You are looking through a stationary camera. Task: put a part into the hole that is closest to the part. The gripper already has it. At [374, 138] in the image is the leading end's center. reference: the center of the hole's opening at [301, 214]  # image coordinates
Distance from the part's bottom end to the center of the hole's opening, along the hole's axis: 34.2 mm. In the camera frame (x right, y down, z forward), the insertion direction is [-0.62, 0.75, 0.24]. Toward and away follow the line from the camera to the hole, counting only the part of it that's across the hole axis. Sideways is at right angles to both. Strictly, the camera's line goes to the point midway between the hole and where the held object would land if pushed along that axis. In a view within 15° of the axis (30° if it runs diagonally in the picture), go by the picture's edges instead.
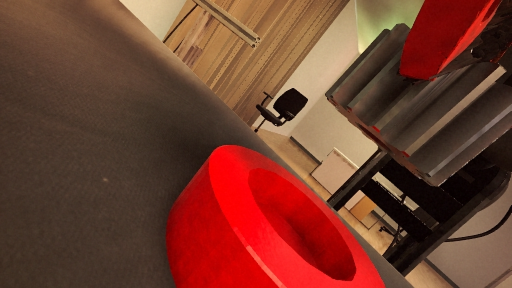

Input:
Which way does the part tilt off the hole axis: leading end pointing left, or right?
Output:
left

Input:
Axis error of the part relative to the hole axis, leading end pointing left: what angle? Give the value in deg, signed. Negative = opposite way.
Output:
2

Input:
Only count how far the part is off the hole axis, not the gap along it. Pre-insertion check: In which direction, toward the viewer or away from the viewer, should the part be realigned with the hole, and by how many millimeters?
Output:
Toward the viewer, 5.2 mm

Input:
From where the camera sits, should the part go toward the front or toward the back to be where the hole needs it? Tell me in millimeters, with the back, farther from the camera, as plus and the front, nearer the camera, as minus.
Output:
-5.2 mm

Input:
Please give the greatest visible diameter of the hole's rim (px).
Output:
149 px

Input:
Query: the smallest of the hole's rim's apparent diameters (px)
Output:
48 px

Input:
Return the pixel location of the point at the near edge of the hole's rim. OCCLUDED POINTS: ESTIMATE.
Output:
[280, 237]

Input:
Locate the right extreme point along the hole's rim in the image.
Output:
[356, 271]

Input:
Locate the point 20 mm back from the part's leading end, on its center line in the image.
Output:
[425, 89]

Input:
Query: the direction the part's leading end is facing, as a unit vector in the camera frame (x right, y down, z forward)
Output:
[-0.64, 0.72, 0.26]

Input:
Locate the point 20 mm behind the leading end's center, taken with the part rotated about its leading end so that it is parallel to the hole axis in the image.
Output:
[423, 87]

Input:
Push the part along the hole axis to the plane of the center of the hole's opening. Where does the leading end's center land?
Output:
[303, 210]

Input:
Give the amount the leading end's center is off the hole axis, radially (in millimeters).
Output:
5.3 mm
